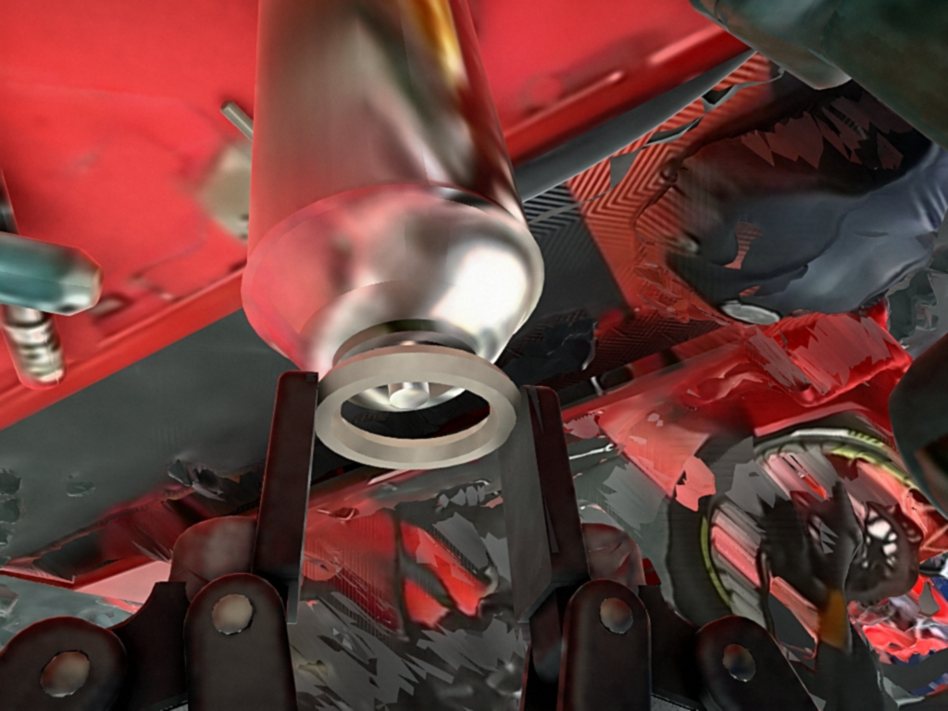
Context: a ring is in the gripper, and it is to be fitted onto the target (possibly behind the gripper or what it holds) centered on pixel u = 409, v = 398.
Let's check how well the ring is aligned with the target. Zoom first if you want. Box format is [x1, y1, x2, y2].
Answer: [310, 270, 600, 560]
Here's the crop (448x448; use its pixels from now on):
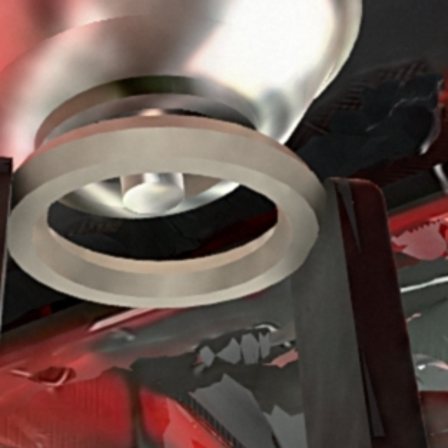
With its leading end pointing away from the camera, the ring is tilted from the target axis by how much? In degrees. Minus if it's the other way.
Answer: 1
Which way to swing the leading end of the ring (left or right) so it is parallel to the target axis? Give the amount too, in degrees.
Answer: 6° left
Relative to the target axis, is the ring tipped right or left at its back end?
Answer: Left
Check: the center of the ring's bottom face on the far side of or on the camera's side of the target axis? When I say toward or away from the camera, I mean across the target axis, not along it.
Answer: Camera's side
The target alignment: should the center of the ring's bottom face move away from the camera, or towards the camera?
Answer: Away
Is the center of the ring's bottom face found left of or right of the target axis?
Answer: Right
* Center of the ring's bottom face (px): (163, 202)
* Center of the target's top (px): (154, 197)
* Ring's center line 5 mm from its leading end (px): (163, 237)
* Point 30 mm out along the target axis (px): (180, 423)
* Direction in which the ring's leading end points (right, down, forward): [-0.05, -0.82, 0.57]
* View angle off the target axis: 59°
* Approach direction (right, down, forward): [-0.15, -0.82, 0.55]
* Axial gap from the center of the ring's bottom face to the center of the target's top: 0.3 cm
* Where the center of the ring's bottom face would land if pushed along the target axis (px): (161, 184)
